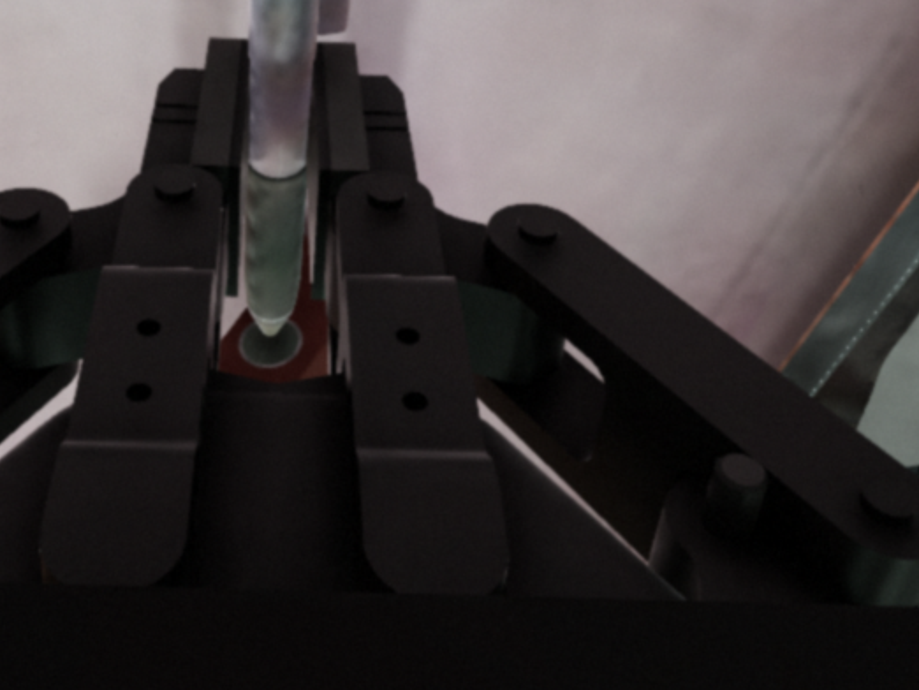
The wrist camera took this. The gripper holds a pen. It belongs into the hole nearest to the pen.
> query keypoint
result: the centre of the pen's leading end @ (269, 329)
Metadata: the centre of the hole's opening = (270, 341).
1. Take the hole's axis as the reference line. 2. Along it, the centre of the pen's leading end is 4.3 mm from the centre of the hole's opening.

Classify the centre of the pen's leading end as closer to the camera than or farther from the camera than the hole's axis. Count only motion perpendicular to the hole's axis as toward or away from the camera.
closer
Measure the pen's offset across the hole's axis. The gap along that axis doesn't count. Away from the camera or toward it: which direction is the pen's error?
Toward the camera.
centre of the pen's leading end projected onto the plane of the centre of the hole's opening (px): (272, 343)
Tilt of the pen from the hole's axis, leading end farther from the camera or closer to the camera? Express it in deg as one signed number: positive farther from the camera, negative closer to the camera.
9
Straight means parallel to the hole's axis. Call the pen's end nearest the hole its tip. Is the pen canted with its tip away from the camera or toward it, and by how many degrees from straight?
Tip away from the camera, 9°
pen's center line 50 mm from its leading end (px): (276, 167)
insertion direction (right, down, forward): [0.12, 0.77, 0.63]
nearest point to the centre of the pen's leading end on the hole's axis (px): (267, 327)
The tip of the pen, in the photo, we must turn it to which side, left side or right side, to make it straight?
right
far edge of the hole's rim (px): (265, 319)
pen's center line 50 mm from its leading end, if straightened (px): (230, 142)
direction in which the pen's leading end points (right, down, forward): [-0.04, 0.69, 0.72]
